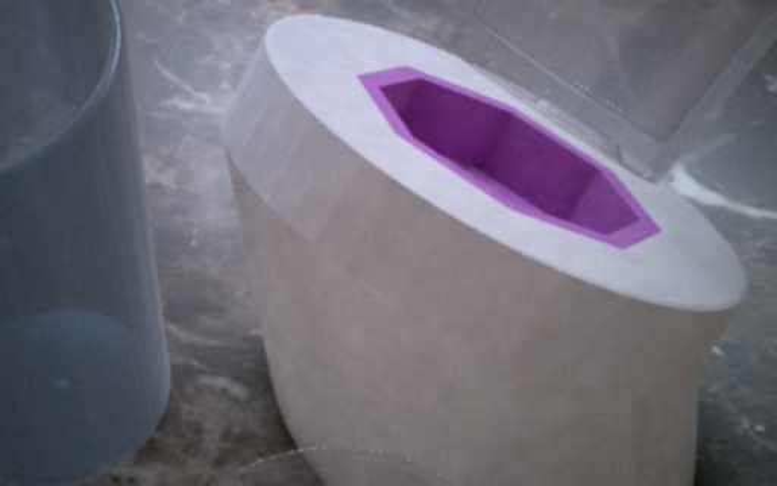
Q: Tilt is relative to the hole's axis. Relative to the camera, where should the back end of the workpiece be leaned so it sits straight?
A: Toward the camera
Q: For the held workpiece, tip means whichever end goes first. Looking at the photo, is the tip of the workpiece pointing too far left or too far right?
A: It's pointing too far left.
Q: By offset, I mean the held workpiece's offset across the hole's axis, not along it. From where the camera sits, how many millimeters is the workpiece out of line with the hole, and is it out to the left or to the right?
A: 2.0 mm, to the right
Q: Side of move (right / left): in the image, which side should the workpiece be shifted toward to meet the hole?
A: Left
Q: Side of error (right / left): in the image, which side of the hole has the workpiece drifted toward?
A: Right
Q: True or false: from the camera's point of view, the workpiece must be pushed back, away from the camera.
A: False
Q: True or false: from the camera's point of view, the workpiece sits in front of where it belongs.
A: False
